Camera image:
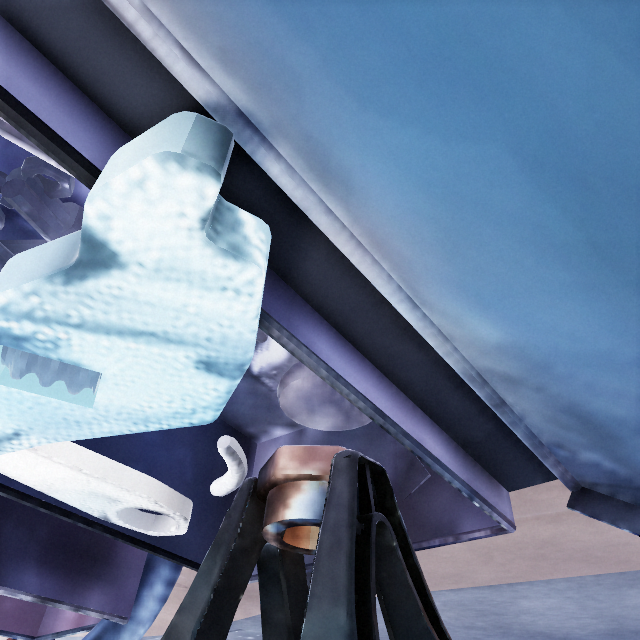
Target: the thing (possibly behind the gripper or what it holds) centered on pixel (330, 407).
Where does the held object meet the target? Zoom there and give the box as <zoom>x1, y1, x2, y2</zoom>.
<zoom>160, 290, 510, 640</zoom>
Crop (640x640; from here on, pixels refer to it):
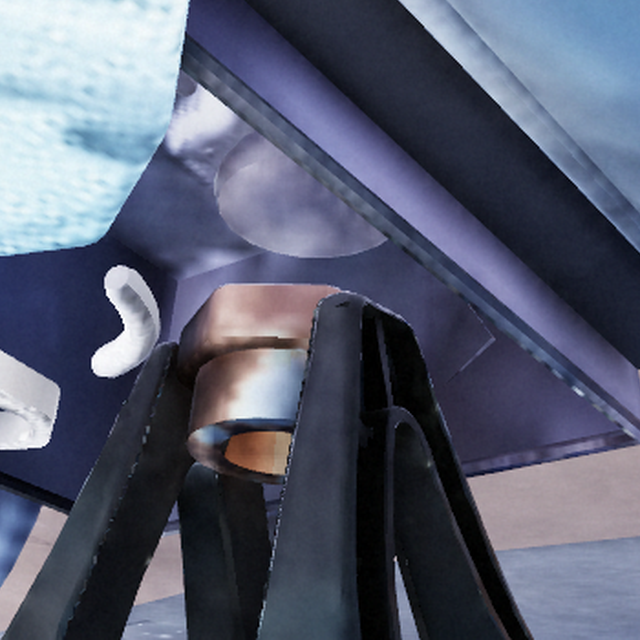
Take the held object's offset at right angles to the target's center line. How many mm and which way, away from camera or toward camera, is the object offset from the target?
13.2 mm toward the camera.
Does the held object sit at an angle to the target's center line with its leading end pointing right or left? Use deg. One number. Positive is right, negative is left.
1
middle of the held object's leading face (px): (288, 328)
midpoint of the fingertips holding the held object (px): (275, 334)
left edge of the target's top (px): (216, 208)
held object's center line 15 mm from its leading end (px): (279, 445)
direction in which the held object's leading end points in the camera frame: [0.07, -0.74, 0.67]
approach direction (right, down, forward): [0.06, -0.74, 0.67]
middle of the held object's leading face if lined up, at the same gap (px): (302, 372)
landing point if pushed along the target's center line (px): (299, 165)
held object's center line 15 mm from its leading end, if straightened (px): (280, 445)
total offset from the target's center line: 13.4 mm
